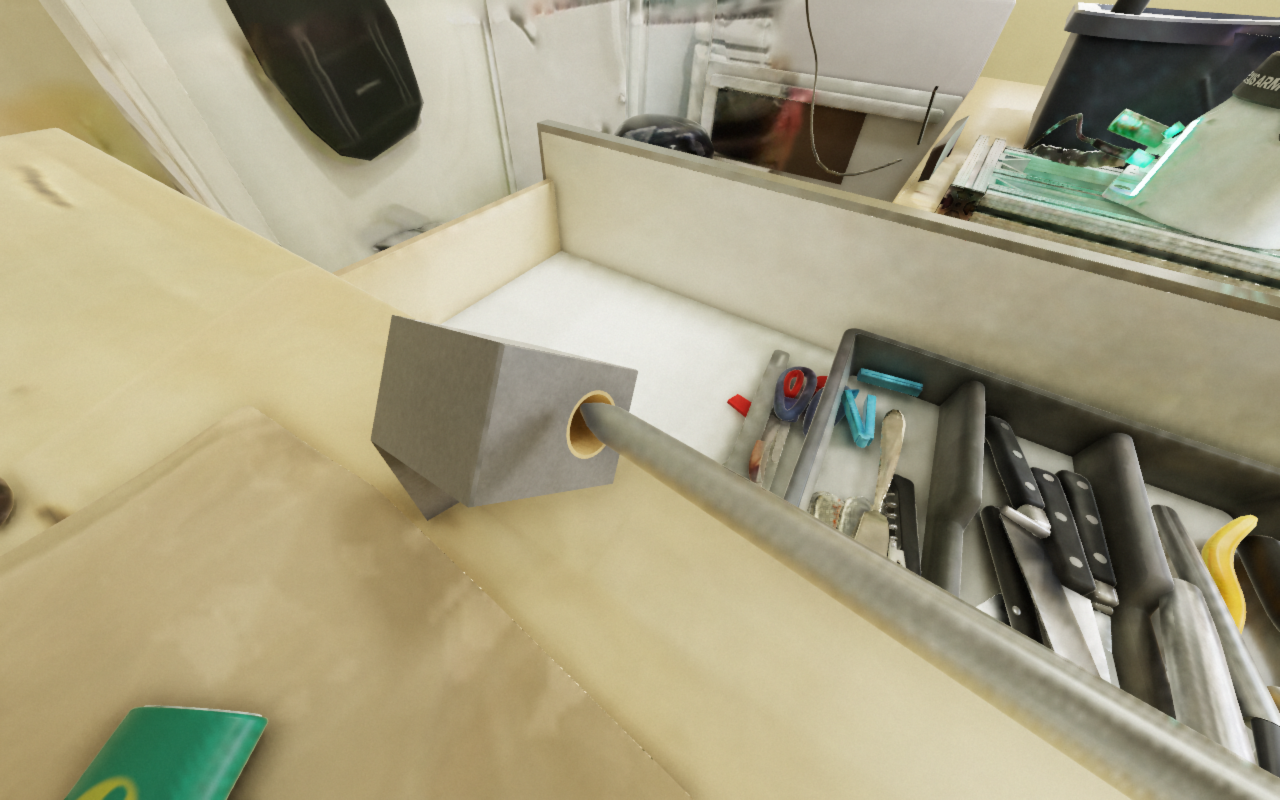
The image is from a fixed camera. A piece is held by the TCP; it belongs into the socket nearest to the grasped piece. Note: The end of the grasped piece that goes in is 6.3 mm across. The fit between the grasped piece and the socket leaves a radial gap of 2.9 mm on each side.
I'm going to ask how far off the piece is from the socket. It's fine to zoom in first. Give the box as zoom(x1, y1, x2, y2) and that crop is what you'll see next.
zoom(470, 210, 750, 490)
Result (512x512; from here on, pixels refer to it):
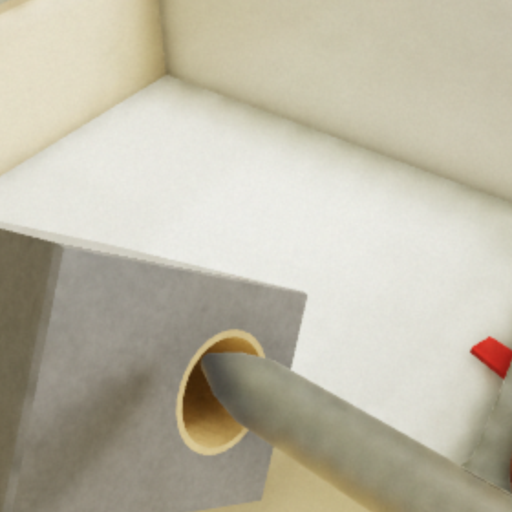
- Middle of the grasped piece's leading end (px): [206, 361]
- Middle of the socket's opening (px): [224, 392]
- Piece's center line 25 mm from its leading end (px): [414, 486]
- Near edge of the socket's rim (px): [186, 380]
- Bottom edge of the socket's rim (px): [204, 447]
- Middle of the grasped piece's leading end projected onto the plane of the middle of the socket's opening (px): [172, 349]
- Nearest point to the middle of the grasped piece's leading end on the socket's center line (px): [257, 405]
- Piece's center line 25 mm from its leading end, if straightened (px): [446, 443]
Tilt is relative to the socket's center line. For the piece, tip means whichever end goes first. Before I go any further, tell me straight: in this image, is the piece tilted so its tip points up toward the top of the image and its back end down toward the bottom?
Yes
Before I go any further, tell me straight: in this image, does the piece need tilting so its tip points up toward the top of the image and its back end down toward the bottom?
No
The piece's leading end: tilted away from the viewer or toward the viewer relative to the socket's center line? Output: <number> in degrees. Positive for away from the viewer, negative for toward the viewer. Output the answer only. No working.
4.9
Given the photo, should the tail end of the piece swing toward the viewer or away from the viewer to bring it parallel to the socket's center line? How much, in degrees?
Away, 4.9°
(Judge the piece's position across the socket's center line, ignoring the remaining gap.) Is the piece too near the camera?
Yes
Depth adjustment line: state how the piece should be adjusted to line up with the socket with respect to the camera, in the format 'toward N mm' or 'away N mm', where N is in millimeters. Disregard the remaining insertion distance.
away 10 mm
